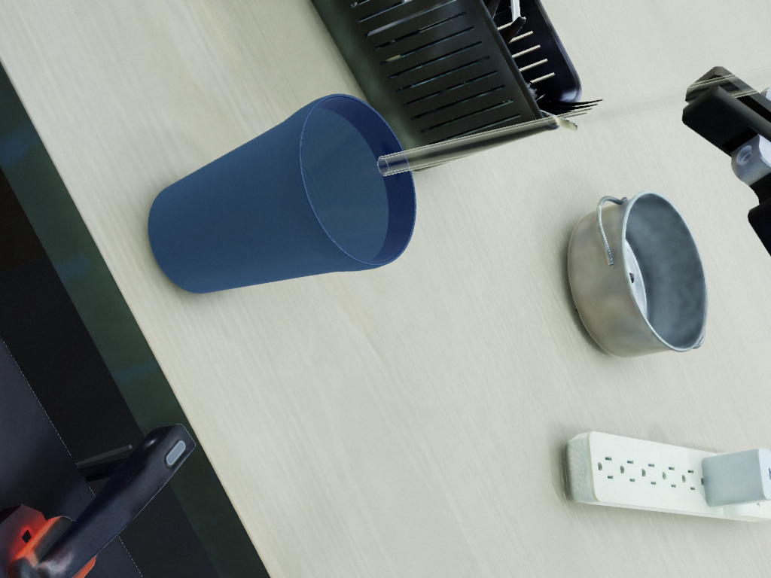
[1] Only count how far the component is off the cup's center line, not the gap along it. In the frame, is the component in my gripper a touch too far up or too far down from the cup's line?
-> up
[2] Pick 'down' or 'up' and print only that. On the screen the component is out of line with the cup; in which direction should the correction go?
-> down
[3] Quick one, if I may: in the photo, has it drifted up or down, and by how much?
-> Up, 2.3 mm
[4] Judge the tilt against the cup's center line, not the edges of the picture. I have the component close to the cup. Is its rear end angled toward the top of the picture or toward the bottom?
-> Bottom
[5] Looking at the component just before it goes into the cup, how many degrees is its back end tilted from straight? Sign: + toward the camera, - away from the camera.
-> -4°
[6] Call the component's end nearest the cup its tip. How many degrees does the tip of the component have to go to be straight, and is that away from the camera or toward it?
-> 4°, away from the camera
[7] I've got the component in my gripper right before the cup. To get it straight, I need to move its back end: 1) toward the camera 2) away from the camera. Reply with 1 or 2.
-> 1
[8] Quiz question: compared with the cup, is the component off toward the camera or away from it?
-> Toward it
